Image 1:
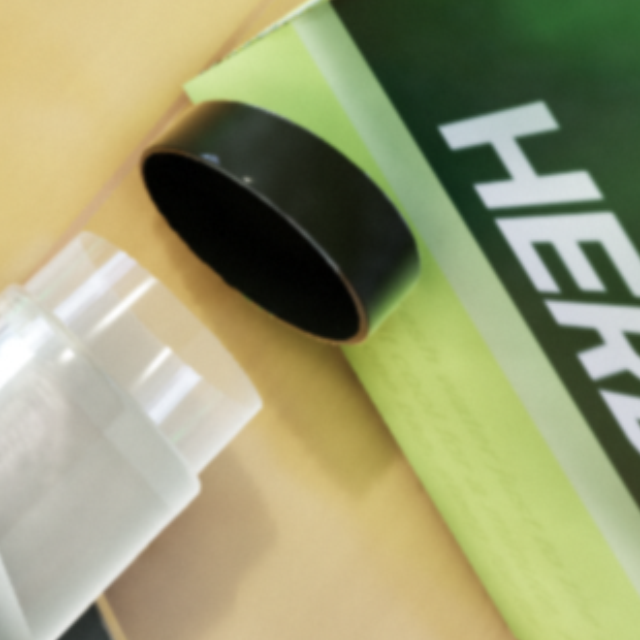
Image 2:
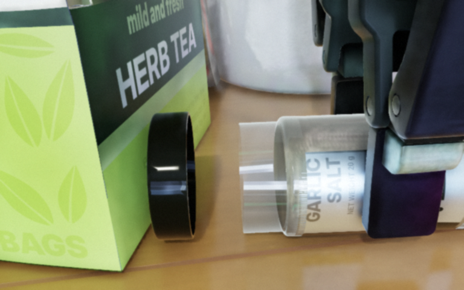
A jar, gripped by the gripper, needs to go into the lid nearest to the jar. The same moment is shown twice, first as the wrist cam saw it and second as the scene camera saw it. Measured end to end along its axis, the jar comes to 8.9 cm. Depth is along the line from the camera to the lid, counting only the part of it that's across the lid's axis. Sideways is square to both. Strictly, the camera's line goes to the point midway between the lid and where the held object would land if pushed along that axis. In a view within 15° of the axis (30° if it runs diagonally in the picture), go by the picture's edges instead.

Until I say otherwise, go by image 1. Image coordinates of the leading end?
(161, 317)
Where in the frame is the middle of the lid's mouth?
(237, 245)
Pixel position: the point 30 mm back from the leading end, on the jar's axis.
(33, 442)
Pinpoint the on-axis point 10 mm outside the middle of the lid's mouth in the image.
(196, 285)
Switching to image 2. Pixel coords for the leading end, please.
(241, 177)
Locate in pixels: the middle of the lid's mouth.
(191, 174)
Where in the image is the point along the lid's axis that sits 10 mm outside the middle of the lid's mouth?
(219, 173)
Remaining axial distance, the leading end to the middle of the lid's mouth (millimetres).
17.7 mm
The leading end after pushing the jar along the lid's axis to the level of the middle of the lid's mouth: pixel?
(192, 179)
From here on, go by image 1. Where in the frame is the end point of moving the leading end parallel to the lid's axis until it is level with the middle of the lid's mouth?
(232, 246)
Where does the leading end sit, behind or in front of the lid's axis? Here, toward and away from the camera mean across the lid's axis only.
Behind
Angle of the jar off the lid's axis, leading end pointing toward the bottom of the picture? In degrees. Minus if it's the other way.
0.3
